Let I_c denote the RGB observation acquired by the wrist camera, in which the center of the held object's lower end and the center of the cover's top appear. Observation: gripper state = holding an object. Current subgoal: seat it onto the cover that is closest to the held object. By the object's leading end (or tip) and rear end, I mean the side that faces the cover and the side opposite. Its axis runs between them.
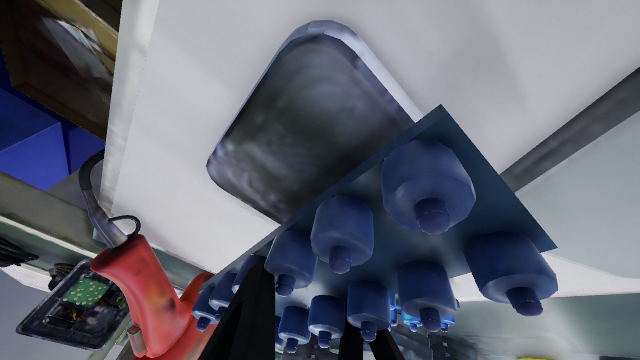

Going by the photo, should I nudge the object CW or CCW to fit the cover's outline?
Nudge it 2.1° CW.
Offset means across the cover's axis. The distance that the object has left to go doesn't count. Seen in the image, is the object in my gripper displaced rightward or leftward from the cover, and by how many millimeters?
Rightward, 5.3 mm
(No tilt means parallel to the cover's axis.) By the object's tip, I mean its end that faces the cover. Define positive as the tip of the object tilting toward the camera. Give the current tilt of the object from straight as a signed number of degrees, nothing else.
-7.1
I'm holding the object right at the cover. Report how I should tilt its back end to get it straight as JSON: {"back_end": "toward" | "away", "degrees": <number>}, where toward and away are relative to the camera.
{"back_end": "away", "degrees": 7.1}
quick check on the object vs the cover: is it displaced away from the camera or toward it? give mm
away from the camera, 18.1 mm
